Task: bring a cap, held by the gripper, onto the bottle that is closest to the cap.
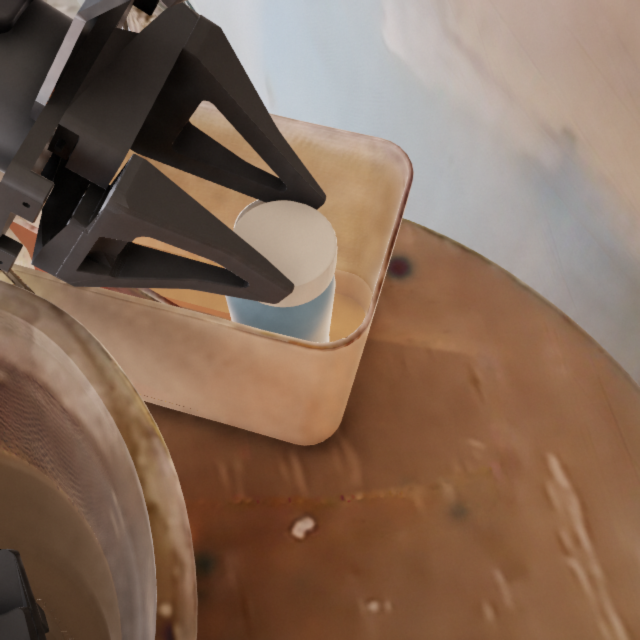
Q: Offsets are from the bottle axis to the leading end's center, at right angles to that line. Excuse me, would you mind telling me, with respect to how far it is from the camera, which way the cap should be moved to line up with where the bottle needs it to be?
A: Farther from the camera

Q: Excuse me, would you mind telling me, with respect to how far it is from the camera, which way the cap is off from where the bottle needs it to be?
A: Too near the camera

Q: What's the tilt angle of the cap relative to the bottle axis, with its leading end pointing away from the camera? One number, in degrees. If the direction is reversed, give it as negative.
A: 1
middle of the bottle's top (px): (276, 228)
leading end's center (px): (283, 262)
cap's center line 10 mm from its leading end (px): (283, 248)
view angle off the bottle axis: 37°

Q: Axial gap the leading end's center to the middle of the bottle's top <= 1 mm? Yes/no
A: yes
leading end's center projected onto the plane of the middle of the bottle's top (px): (283, 264)
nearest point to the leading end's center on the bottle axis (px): (276, 227)
